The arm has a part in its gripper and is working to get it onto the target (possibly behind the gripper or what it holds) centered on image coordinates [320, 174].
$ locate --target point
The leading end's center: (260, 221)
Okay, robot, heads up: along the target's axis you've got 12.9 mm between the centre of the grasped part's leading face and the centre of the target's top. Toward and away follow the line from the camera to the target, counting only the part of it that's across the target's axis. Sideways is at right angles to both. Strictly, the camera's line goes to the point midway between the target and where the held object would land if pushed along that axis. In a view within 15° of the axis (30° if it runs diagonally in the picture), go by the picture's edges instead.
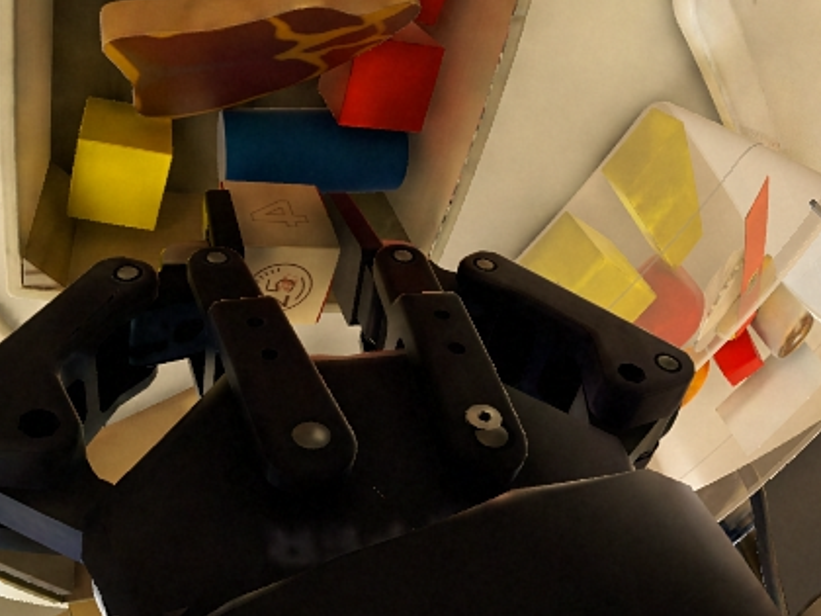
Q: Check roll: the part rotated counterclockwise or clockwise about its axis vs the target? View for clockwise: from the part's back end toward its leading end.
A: clockwise
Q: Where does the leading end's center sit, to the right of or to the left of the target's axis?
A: left
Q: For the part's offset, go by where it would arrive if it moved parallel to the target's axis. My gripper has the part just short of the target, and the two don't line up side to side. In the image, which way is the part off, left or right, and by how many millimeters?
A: Left, 22.4 mm
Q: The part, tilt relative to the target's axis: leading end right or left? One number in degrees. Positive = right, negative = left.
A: 0
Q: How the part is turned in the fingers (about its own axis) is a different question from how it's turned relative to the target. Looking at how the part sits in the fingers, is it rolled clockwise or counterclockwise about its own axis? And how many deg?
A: 5° clockwise
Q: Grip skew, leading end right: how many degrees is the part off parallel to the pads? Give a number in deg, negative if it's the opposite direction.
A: -1
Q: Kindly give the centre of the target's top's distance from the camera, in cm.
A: 19.7 cm
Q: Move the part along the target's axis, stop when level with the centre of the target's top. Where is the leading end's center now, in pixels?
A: (254, 197)
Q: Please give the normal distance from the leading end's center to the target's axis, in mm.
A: 22.4
